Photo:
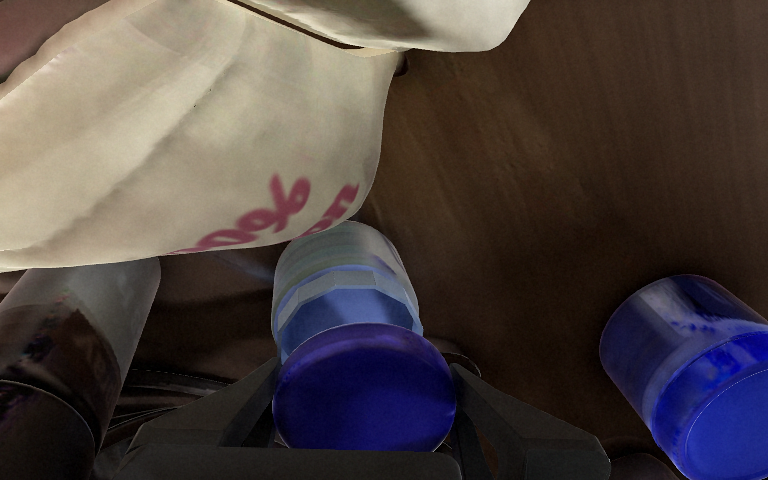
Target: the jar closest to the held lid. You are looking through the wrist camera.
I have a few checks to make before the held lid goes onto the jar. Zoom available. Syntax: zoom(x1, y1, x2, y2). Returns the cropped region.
zoom(180, 190, 470, 480)
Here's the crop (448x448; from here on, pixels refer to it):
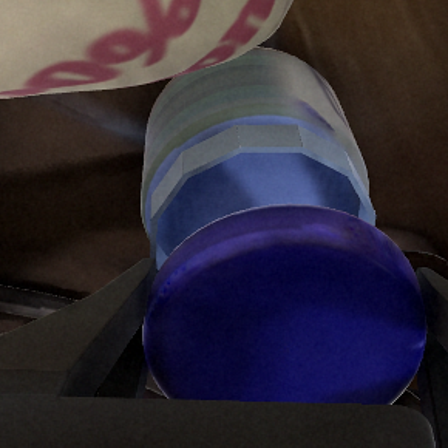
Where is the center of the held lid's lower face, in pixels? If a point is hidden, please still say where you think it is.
(287, 307)
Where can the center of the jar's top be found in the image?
(263, 242)
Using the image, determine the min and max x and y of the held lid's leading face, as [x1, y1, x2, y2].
[155, 200, 418, 401]
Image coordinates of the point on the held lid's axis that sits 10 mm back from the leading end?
(287, 339)
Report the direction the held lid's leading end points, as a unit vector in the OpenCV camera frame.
[-0.04, -0.44, 0.89]
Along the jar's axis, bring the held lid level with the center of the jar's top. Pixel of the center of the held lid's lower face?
(278, 259)
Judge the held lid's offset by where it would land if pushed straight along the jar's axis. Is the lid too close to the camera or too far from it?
Too far
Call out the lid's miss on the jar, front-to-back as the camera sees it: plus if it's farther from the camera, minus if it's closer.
+6.0 mm
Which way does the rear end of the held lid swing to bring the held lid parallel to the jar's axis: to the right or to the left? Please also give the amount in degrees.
6° right
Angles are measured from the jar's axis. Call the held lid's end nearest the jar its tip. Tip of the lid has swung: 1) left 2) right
2
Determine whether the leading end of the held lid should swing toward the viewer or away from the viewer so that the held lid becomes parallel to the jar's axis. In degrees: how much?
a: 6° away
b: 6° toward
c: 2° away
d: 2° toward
d
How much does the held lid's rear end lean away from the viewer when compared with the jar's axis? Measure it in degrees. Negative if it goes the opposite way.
-2
